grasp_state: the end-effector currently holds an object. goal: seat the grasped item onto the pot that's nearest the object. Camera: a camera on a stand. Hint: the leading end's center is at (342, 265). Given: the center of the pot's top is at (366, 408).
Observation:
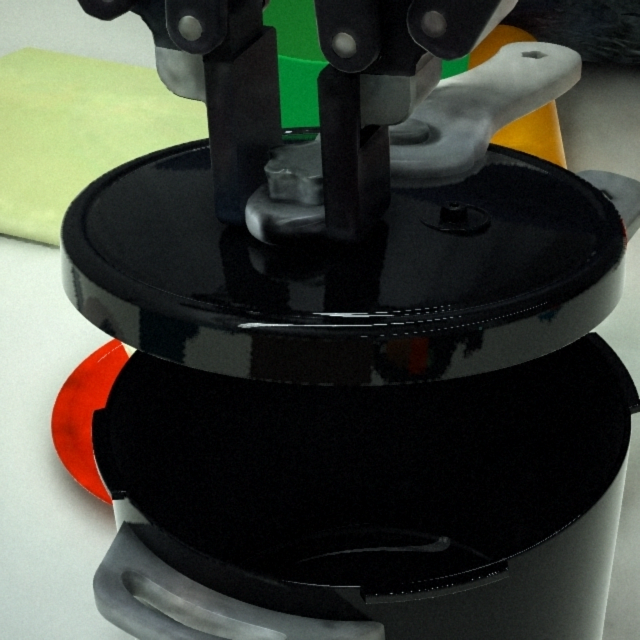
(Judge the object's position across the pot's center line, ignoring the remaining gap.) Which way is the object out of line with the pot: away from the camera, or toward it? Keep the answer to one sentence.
It is out of line away from the camera.

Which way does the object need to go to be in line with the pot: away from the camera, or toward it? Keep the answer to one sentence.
It needs to go toward the camera.

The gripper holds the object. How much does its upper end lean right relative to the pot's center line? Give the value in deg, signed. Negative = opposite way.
+2

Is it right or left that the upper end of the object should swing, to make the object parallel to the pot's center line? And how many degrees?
left, 2 degrees

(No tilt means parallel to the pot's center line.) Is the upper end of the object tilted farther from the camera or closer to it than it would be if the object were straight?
farther

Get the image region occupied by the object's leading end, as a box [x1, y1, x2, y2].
[62, 169, 623, 389]

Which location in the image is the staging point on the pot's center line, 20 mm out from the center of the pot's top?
(365, 331)

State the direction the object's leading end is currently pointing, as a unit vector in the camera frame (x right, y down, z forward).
[-0.01, 0.91, 0.41]

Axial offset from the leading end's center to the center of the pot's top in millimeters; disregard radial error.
20.4 mm

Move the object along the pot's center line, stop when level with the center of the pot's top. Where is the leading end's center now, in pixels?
(344, 340)
